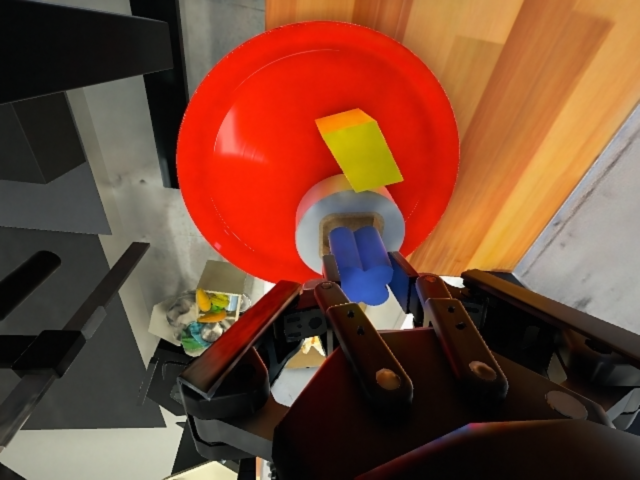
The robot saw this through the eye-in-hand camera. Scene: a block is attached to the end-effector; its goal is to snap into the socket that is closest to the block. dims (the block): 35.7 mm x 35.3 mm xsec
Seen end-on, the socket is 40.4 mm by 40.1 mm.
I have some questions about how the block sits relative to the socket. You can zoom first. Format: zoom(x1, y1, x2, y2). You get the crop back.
zoom(300, 170, 420, 290)
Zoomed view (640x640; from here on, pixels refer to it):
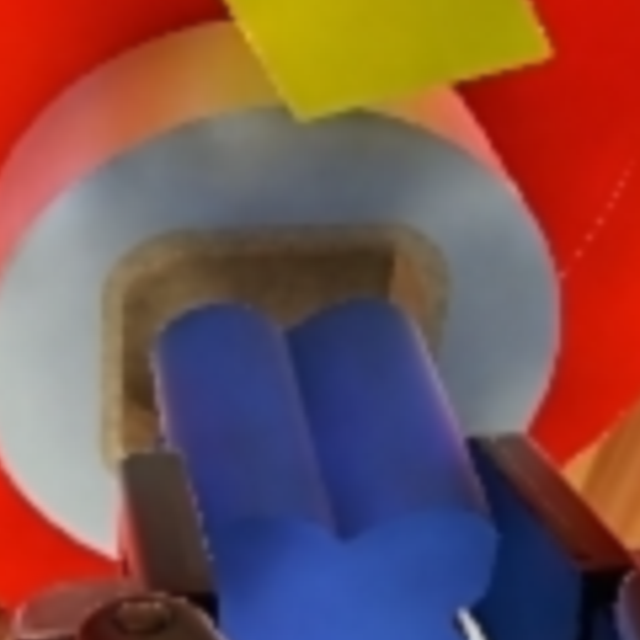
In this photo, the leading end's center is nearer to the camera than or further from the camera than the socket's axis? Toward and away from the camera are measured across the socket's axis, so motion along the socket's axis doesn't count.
Further
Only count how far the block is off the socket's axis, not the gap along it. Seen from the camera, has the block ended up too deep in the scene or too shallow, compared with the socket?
Too deep
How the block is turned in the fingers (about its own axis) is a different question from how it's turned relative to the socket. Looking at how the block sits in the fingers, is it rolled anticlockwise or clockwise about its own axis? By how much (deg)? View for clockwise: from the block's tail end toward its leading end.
2° clockwise
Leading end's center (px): (280, 408)
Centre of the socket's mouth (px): (269, 372)
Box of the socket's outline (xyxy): [118, 240, 438, 490]
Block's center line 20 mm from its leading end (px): (306, 509)
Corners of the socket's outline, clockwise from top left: (124, 247), (438, 240), (396, 481), (118, 490)
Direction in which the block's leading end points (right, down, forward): [-0.06, -0.61, 0.79]
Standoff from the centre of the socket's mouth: 3 mm
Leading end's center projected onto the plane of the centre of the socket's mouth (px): (276, 393)
